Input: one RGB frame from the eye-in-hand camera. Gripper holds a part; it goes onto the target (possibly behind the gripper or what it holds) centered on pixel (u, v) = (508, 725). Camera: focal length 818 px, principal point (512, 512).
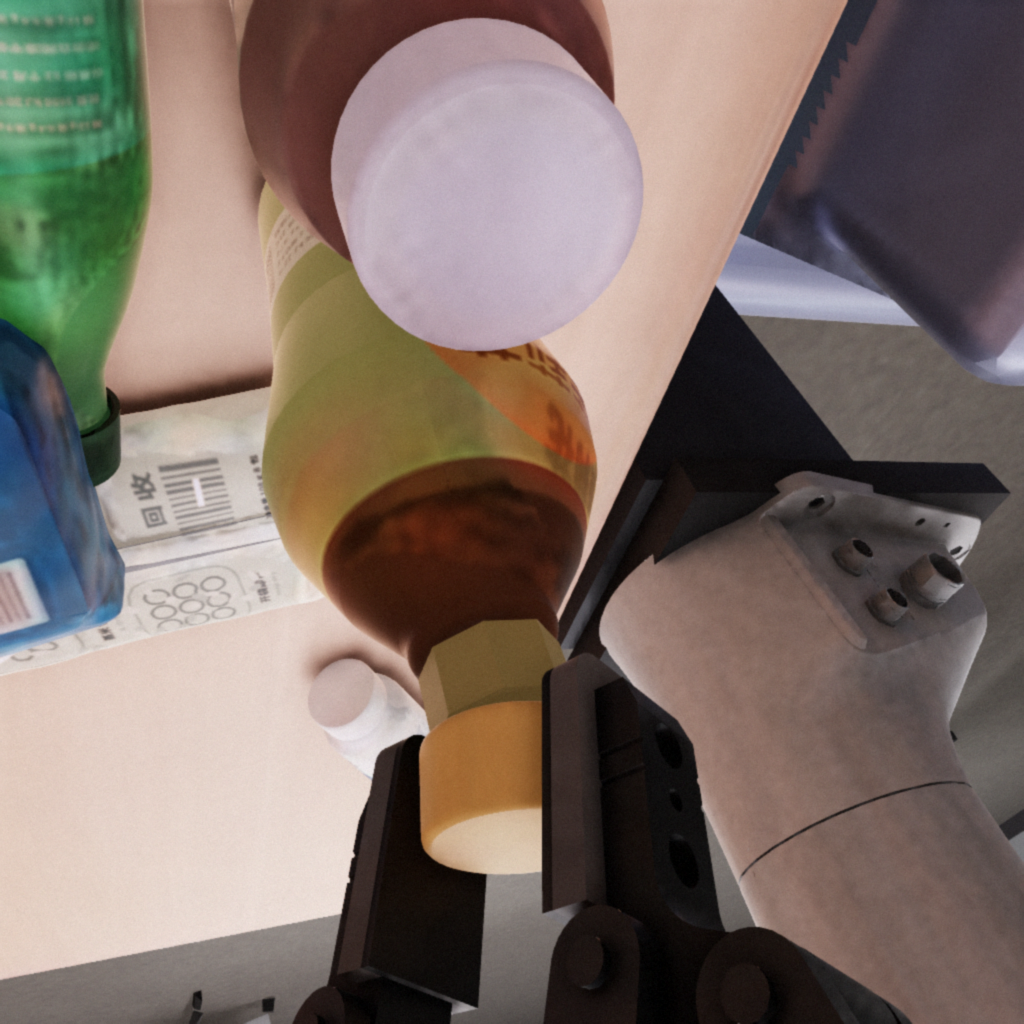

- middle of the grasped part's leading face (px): (514, 743)
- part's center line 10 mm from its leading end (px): (518, 803)
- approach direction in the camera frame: [-0.26, -0.72, 0.65]
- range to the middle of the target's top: 14.1 cm
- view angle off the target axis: 64°
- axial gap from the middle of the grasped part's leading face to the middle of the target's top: 3 mm
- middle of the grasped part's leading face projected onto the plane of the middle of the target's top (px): (508, 724)
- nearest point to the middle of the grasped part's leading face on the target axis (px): (513, 744)
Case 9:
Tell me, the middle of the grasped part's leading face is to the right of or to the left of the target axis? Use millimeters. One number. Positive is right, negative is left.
0
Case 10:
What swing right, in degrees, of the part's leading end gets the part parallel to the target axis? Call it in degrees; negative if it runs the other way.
-11
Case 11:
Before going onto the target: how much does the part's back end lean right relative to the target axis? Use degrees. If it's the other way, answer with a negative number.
-11
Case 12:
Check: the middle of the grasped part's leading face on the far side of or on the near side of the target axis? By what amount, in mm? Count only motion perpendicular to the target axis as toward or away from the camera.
0 mm
